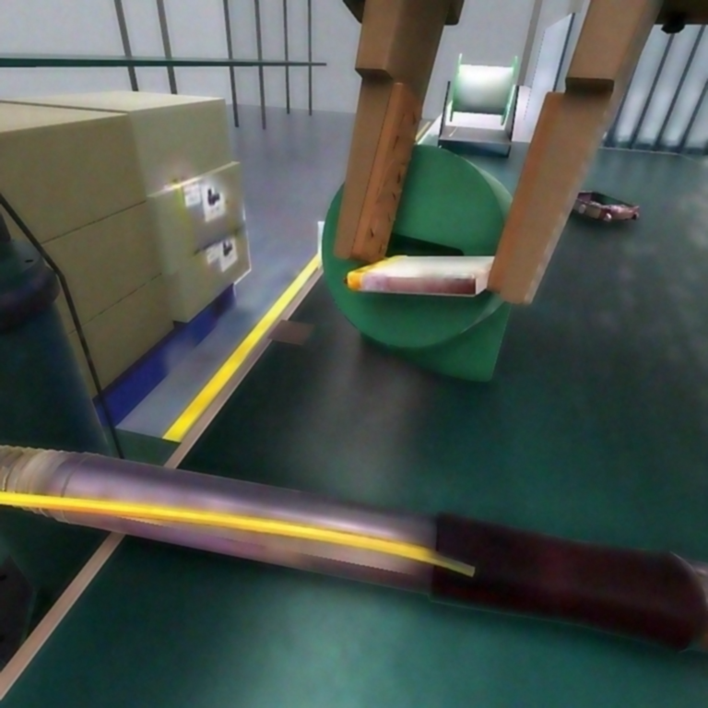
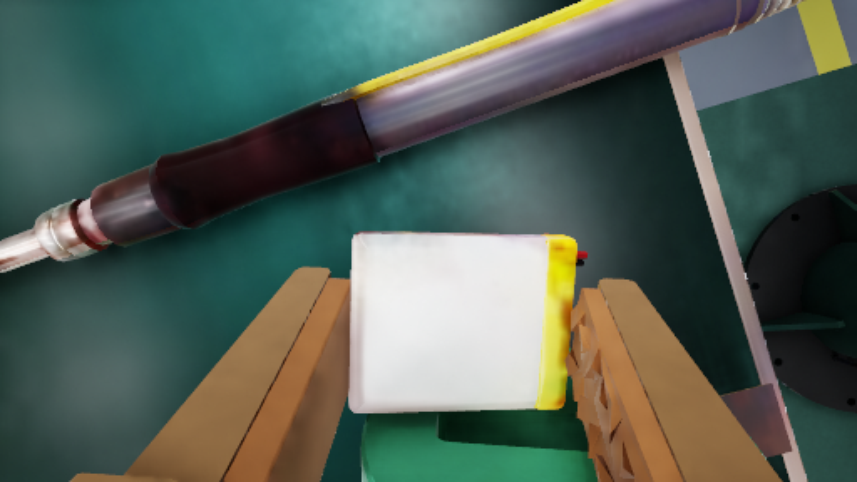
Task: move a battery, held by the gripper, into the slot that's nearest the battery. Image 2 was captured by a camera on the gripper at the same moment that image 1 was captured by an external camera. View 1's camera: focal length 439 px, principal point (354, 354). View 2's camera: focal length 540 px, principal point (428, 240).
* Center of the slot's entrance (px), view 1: (402, 251)
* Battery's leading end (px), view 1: (447, 263)
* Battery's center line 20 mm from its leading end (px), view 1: (411, 288)
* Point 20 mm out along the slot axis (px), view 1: (364, 253)
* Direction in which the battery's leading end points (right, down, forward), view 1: [0.52, -0.40, 0.76]
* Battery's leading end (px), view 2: (457, 408)
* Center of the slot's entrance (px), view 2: (556, 430)
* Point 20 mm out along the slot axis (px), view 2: (570, 280)
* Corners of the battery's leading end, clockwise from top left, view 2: (348, 405), (554, 399), (567, 411), (348, 417)
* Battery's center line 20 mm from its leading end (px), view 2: (463, 249)
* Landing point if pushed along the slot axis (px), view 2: (457, 424)
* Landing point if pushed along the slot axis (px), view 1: (450, 263)
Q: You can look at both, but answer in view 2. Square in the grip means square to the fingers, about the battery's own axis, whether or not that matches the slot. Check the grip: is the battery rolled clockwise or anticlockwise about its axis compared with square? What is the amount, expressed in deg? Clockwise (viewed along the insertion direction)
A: Anticlockwise, 13°
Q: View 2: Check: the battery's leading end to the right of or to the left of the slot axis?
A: Left
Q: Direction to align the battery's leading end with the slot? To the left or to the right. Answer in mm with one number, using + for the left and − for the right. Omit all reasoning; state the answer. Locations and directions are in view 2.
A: -12
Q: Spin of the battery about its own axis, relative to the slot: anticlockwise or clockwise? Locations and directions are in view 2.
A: Anticlockwise
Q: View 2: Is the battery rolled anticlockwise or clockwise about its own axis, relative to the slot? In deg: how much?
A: Anticlockwise, 13°
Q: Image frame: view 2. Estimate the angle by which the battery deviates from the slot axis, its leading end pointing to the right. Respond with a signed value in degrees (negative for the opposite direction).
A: 1
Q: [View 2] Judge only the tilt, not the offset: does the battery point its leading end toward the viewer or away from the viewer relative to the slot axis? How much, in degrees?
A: Toward, 12°
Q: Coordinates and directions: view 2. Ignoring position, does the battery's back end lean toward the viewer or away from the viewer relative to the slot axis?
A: Away
